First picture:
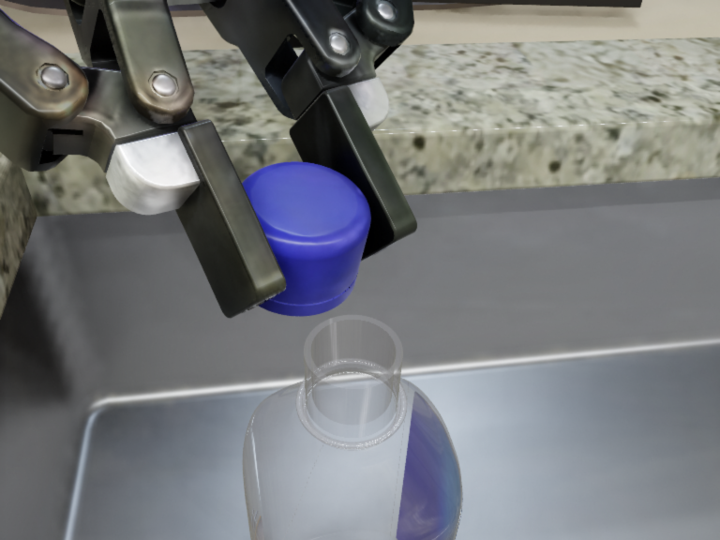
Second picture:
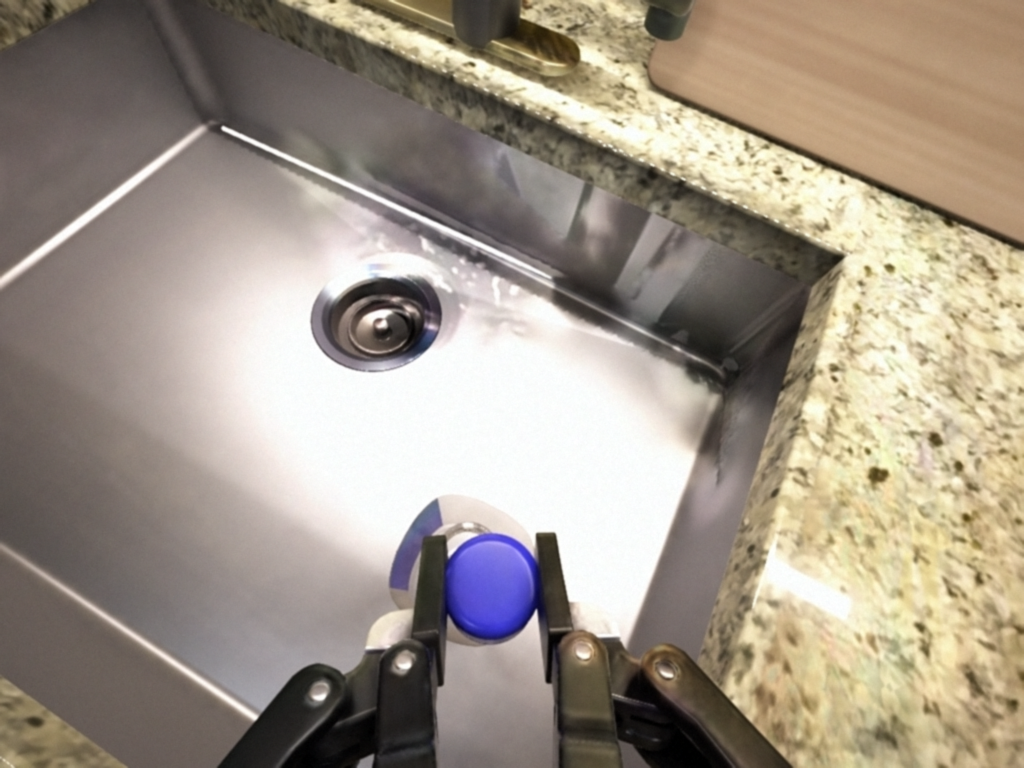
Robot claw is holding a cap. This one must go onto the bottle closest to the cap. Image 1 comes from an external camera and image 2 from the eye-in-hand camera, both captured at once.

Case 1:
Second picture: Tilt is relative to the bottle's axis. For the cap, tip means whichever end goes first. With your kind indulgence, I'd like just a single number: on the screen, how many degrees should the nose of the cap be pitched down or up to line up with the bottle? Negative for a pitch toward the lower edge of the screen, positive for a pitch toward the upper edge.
+9°
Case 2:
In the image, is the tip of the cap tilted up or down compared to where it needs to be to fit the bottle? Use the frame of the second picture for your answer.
down
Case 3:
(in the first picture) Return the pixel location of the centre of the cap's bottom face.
(294, 268)
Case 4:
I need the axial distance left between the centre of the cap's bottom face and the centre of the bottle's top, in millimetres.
21.2
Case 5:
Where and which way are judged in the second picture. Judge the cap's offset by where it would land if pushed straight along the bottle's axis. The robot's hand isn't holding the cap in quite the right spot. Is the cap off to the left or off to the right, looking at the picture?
It's off to the right.
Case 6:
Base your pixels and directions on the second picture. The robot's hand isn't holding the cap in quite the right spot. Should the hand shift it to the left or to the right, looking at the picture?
It should shift it to the left.
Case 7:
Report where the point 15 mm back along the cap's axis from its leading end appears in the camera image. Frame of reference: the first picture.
(301, 222)
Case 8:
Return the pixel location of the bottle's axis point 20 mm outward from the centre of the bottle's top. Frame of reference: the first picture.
(356, 292)
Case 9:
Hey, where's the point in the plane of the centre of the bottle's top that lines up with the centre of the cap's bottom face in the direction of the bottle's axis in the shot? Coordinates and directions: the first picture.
(296, 330)
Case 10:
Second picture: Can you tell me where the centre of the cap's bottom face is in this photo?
(491, 594)
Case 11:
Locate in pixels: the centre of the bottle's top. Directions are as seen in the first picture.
(353, 349)
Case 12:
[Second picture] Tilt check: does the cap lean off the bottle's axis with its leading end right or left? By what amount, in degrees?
3° right
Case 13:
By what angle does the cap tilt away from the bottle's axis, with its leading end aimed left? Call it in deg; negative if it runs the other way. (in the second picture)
-3
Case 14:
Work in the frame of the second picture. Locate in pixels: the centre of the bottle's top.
(468, 555)
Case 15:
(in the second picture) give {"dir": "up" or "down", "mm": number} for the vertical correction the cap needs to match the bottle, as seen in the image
{"dir": "up", "mm": 14.1}
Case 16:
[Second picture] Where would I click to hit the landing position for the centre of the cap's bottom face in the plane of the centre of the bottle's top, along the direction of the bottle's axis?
(487, 595)
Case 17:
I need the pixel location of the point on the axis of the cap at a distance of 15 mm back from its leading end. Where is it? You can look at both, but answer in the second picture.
(491, 585)
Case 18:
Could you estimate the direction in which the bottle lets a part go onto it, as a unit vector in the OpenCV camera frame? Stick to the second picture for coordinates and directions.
[-0.10, 0.41, 0.91]
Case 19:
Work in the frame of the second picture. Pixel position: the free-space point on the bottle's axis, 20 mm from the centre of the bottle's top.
(468, 550)
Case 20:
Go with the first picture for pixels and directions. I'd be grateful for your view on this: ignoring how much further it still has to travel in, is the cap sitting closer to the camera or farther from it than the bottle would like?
farther
